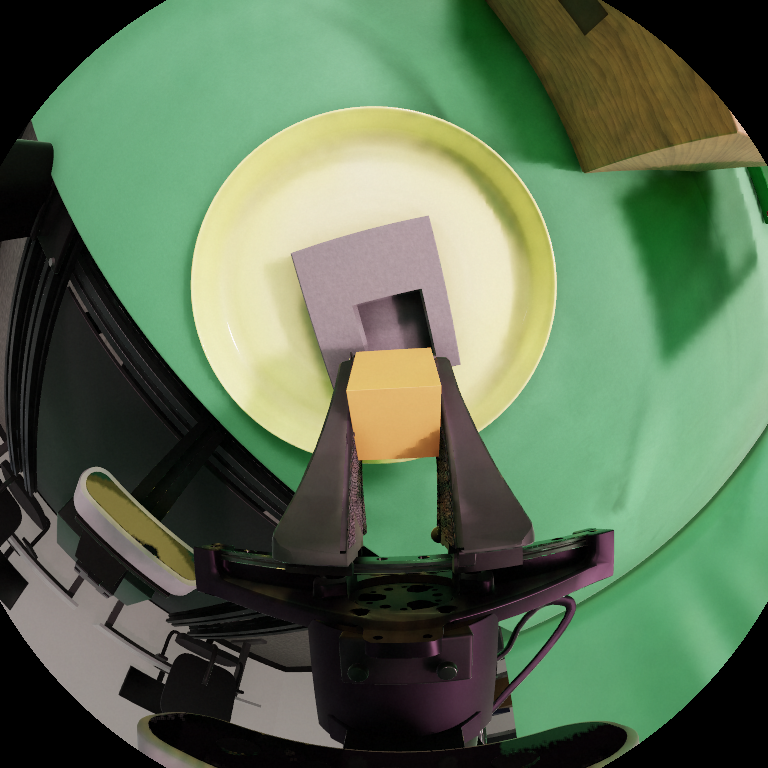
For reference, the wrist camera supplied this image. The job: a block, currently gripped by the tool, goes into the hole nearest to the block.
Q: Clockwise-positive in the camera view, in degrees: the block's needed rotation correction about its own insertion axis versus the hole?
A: -10°
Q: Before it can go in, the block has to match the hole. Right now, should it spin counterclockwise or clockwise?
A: counterclockwise
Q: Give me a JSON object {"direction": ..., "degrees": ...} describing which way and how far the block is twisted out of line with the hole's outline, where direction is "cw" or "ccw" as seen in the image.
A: {"direction": "cw", "degrees": 10}
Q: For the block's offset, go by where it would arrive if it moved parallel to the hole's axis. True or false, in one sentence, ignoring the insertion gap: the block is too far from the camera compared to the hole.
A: True, it is too far from the camera.
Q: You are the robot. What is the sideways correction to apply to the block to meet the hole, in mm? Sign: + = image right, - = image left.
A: +1.3 mm
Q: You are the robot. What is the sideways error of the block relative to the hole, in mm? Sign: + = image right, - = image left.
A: -1.3 mm
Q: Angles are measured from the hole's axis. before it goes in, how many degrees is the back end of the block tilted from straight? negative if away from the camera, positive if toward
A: -7°
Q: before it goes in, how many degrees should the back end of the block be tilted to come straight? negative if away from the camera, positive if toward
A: +7°
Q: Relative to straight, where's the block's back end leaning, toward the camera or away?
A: It's leaning away from the camera.
